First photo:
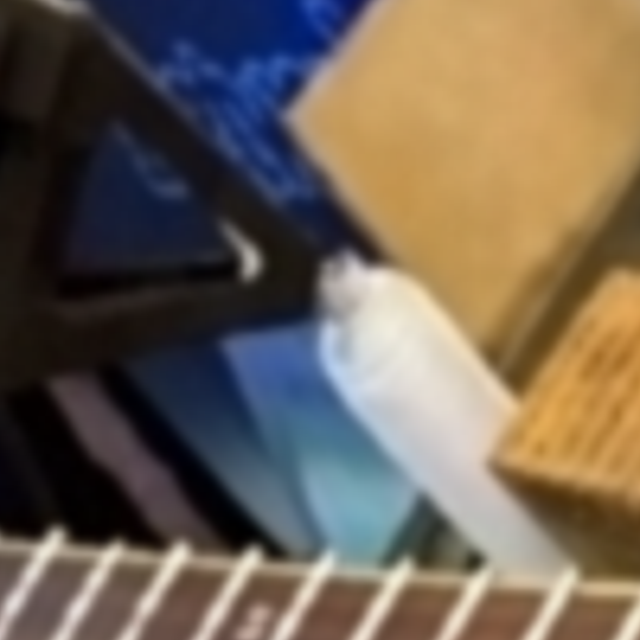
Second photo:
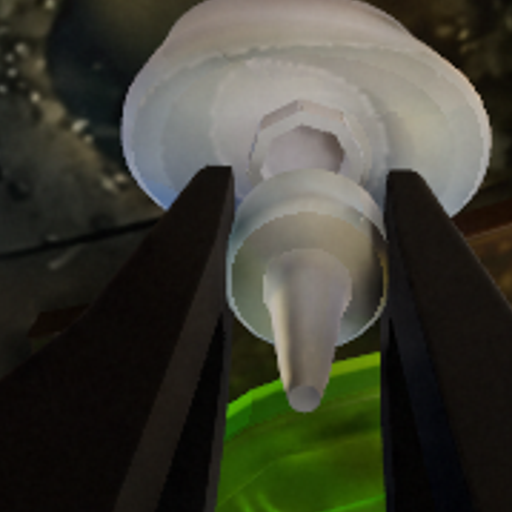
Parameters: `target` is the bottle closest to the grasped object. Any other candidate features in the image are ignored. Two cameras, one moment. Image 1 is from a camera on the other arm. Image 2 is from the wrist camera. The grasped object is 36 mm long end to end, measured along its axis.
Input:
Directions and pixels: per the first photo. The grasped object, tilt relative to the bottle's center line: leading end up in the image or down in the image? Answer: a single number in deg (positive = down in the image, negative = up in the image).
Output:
-3
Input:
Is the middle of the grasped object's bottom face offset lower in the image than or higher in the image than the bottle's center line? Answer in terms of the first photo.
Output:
Lower
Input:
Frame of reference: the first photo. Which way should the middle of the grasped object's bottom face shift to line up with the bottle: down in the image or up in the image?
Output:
Up
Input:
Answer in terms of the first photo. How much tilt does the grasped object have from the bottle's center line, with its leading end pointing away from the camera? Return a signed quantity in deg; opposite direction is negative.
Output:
-2
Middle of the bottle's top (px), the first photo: (331, 275)
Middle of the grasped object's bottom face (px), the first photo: (302, 295)
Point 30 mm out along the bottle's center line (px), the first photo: (246, 164)
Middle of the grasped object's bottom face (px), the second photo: (308, 242)
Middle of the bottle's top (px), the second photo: (306, 168)
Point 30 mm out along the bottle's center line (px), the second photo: (315, 252)
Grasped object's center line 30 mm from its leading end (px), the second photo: (305, 368)
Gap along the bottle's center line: 2 mm
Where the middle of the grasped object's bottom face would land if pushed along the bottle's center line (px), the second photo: (307, 236)
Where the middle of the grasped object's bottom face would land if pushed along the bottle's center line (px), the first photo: (308, 303)
